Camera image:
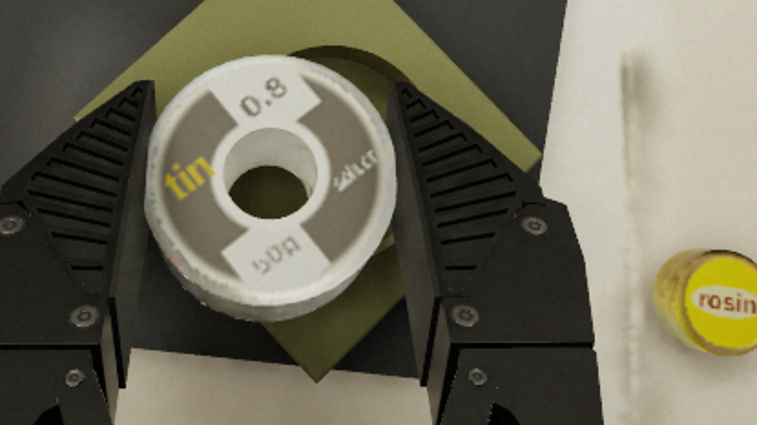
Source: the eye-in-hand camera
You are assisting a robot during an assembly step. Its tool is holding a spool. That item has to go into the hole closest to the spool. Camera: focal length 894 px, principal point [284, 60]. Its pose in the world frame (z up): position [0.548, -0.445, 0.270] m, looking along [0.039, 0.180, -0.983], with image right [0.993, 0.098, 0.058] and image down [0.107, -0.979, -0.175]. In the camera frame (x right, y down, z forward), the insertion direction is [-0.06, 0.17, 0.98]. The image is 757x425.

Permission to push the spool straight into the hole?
Not yet. Swing the spool's back end 13 degrees down in the image, pivoting on its leading end. Shift the spool 17.2 mm right and 14.0 mm up in the image. Then slide it straight in.
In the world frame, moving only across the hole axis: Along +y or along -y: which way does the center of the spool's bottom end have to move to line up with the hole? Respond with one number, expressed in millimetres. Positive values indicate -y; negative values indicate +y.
-15.6
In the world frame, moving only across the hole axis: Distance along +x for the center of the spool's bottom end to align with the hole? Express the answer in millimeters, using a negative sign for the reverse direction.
15.7
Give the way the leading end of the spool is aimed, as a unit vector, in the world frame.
[0.02, -0.22, -0.97]
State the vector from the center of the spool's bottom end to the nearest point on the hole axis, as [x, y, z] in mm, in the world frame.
[15.7, 15.6, 0.0]
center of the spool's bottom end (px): [267, 205]
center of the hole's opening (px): [331, 152]
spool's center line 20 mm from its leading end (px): [270, 184]
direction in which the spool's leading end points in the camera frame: [-0.06, 0.39, 0.92]
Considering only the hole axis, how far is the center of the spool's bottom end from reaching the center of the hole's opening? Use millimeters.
Hard to tell from nearly end-on: about 0 to 16 mm. A look from the side would help.
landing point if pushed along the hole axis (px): [266, 206]
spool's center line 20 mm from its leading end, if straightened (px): [270, 204]
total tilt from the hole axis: 13 degrees
